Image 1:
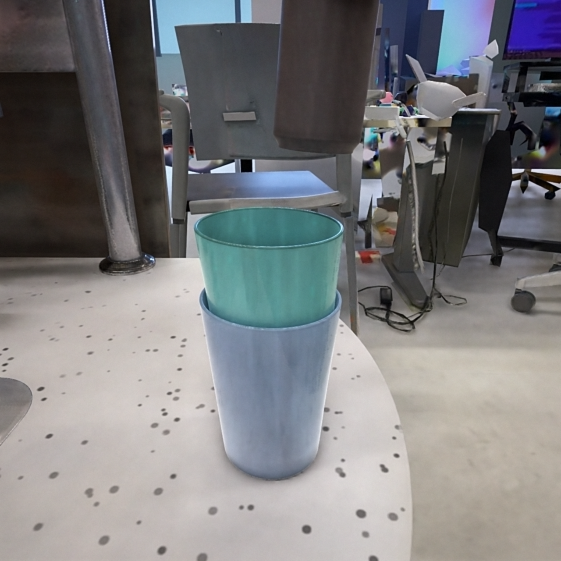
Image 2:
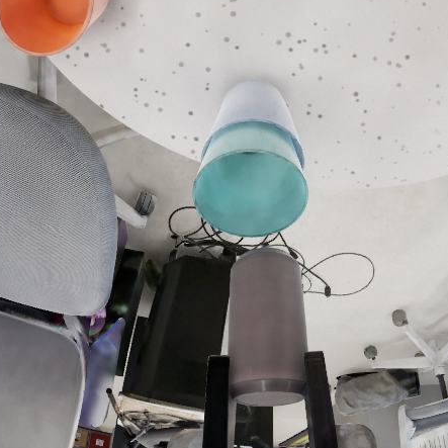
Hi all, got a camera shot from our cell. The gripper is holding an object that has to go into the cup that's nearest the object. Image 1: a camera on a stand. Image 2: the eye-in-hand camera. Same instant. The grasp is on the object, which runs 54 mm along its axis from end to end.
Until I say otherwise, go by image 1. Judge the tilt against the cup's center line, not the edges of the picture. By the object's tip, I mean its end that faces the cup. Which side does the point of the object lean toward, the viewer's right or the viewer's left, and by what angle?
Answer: The viewer's left, 4.3°

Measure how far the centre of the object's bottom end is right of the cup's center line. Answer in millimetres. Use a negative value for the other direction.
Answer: 14.4

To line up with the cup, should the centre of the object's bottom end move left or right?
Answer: Left

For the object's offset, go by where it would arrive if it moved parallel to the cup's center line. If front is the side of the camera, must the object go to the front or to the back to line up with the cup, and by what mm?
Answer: To the front, 10.0 mm.

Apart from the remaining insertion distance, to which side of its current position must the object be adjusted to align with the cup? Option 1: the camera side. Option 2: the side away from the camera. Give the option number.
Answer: 1

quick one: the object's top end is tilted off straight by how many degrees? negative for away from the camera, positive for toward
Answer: -2.0°

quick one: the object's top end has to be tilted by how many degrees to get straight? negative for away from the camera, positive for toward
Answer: +2.0°
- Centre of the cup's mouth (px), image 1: x=269, y=225
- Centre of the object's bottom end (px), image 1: x=315, y=150
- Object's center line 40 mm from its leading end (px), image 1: x=330, y=5
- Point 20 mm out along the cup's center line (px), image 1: x=268, y=161
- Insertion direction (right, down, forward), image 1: [0.00, 0.92, 0.39]
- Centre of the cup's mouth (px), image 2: x=250, y=198
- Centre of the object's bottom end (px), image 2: x=265, y=265
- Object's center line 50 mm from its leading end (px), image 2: x=268, y=388
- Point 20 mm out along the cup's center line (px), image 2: x=249, y=232
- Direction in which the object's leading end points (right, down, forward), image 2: [0.01, -0.79, 0.62]
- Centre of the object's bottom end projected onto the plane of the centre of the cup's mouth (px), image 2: x=264, y=226
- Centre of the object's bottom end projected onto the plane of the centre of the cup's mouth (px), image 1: x=313, y=217

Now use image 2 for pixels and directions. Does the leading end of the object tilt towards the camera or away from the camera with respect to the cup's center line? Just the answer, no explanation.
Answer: Towards

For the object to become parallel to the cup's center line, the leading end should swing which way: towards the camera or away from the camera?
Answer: Away

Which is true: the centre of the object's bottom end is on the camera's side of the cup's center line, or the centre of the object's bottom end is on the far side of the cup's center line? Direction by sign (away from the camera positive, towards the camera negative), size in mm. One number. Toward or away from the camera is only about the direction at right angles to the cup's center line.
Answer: 16.5

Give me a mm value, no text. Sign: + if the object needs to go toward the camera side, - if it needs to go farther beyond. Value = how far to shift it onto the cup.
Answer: 16.5
